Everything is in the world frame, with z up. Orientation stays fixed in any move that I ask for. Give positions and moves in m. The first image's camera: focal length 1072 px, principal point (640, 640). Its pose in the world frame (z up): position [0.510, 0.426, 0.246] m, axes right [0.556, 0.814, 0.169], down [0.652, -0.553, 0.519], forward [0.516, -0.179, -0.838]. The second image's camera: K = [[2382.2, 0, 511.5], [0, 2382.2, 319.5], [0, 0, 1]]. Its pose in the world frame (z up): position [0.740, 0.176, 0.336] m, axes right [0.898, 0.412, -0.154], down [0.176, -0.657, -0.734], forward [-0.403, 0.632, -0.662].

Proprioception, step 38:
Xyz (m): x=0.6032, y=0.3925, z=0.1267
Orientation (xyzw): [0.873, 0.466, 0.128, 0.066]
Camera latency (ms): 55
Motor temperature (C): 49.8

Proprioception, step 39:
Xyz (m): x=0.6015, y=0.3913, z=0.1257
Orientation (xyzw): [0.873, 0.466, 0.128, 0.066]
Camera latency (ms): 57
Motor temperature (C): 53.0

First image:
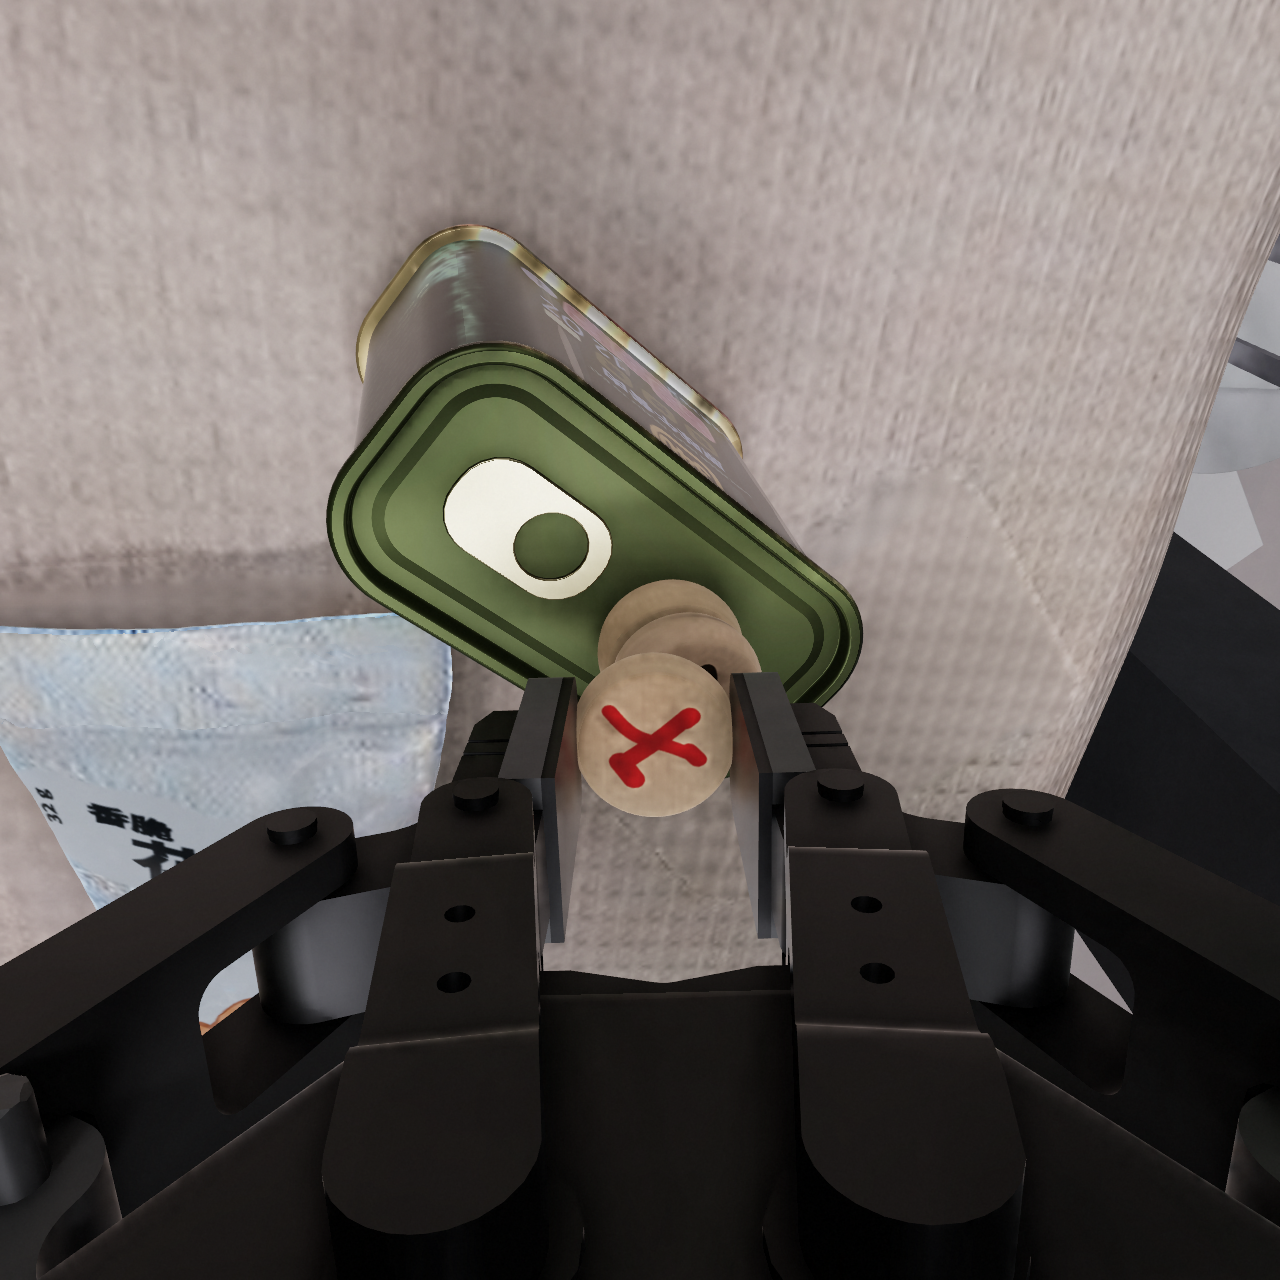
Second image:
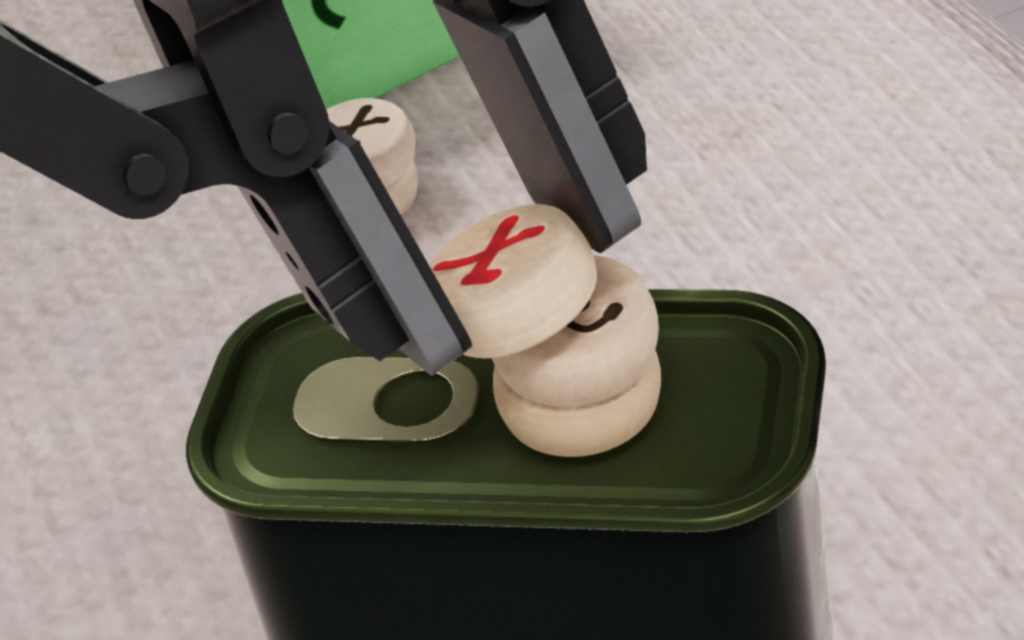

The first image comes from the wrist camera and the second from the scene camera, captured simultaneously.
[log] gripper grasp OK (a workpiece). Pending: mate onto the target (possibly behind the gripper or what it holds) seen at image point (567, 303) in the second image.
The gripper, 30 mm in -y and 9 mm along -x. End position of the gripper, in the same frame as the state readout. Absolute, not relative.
x=0.5925, y=0.3613, z=0.1257
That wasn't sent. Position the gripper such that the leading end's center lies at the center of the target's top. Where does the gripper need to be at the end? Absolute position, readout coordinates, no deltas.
x=0.6053, y=0.3971, z=0.1223
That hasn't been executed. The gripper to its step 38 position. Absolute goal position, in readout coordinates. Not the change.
x=0.6032, y=0.3925, z=0.1267
